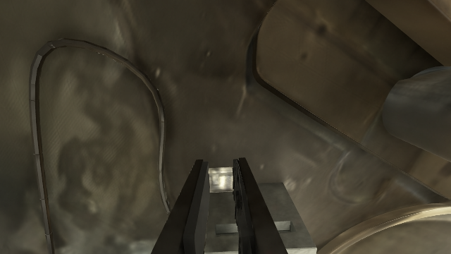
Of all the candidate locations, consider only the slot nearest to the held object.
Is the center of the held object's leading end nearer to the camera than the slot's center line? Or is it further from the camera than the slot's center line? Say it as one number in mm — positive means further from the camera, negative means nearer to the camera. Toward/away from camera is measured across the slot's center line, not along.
-0.4
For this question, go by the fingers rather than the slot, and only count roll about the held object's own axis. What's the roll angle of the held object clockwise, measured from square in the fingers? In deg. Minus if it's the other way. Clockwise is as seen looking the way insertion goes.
-1
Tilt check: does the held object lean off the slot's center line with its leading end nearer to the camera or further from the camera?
nearer
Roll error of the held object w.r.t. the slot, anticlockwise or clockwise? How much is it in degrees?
anticlockwise, 1°
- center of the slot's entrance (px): x=229, y=229
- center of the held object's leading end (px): x=222, y=190
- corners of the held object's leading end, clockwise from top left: x=208, y=188, x=235, y=187, x=236, y=192, x=207, y=193
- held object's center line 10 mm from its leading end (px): x=221, y=174
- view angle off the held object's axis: 56°
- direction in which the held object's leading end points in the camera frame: [0.04, 0.97, 0.24]
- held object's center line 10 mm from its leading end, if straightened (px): x=221, y=175
